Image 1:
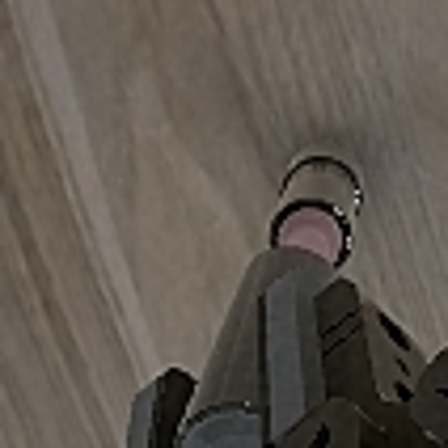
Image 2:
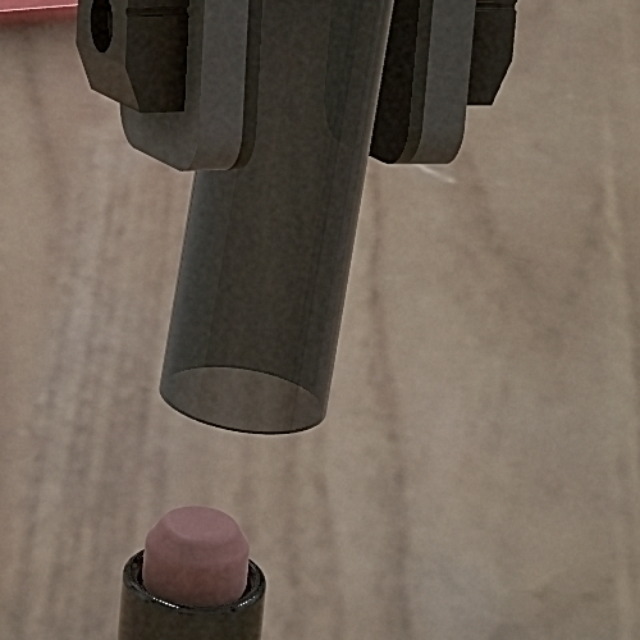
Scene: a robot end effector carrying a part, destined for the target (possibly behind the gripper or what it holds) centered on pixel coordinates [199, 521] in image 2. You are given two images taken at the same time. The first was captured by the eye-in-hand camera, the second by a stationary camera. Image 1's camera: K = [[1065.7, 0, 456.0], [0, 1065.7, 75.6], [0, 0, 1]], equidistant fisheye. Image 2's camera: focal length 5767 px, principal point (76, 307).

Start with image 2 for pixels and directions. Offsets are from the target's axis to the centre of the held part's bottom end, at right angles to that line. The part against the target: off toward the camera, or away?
away

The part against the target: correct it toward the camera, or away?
toward the camera

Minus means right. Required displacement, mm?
3.5 mm

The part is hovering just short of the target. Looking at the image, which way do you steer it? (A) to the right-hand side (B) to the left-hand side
B

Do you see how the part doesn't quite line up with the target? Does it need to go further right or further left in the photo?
It needs to go further left.

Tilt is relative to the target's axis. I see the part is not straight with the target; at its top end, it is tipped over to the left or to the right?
It is tipped to the right.

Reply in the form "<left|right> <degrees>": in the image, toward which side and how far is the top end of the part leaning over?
right 4

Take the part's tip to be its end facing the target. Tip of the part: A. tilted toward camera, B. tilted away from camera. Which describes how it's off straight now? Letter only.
A

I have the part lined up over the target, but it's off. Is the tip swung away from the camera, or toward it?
Toward the camera.

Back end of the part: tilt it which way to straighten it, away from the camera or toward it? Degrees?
Toward the camera, 5°
